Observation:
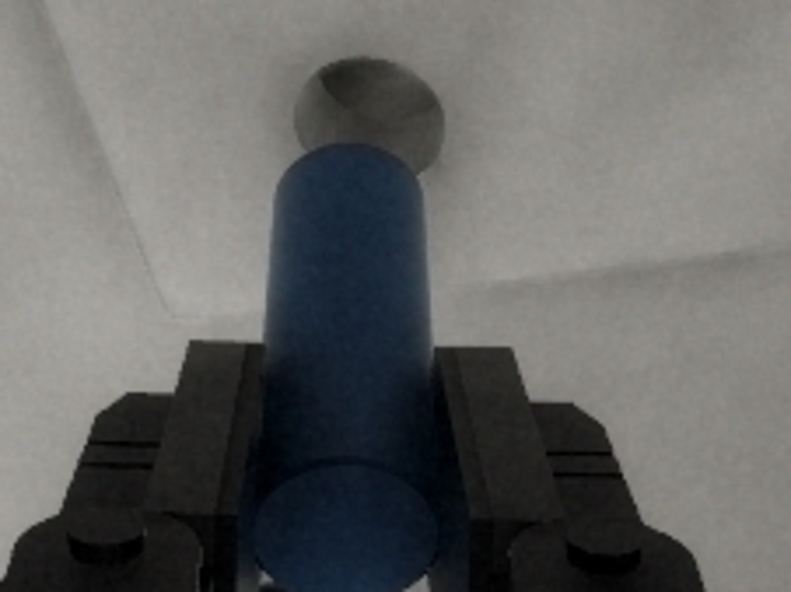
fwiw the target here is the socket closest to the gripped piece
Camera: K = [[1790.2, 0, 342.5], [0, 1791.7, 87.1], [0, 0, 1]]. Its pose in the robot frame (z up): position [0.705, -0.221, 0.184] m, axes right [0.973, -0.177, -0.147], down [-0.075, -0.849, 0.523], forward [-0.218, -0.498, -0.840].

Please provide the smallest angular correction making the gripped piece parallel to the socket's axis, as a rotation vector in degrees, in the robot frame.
[2, -9, 0]
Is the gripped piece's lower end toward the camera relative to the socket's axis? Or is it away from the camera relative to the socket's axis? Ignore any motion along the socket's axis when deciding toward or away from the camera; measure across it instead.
away
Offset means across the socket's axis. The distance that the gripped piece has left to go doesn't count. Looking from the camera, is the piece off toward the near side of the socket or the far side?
Far side
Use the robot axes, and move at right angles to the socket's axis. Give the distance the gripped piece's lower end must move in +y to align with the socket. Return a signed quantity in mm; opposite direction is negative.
2
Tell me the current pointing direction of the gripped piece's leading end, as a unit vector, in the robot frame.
[-0.15, -0.04, -0.99]
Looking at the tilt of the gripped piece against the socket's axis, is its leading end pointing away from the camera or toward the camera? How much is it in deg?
away, 5°
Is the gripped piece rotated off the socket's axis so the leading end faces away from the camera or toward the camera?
away
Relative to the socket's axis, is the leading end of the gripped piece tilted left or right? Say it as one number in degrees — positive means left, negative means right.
7
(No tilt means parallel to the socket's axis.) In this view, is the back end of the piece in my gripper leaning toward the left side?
No
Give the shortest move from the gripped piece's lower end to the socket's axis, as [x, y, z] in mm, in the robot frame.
[0.8, 2.2, 0.0]
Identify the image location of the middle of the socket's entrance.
(368, 124)
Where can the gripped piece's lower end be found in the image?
(348, 205)
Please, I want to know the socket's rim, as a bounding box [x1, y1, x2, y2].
[294, 58, 443, 186]
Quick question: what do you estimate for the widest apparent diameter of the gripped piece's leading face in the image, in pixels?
152 px
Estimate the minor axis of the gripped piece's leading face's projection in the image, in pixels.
128 px
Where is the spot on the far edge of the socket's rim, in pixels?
(353, 184)
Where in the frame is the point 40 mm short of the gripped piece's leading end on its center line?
(347, 452)
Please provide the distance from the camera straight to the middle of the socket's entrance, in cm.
19.8 cm
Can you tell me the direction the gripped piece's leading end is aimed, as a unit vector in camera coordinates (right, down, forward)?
[0.01, -0.47, 0.88]
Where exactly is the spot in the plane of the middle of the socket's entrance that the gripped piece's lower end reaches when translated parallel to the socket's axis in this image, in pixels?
(365, 141)
